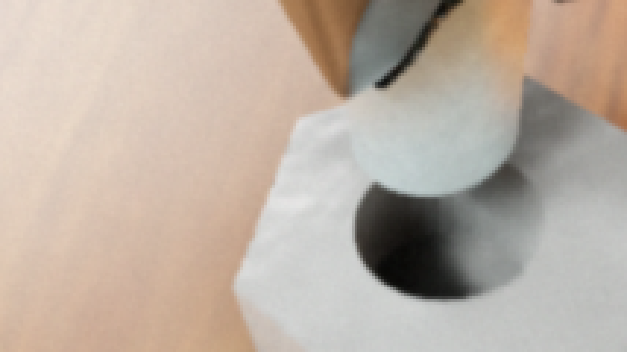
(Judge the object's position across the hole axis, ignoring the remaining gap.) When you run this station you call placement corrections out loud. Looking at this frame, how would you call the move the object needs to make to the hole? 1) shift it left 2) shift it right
2
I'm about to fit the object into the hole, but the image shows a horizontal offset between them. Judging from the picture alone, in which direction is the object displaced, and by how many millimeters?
Left, 1 mm.
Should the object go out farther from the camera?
No
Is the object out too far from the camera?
Yes
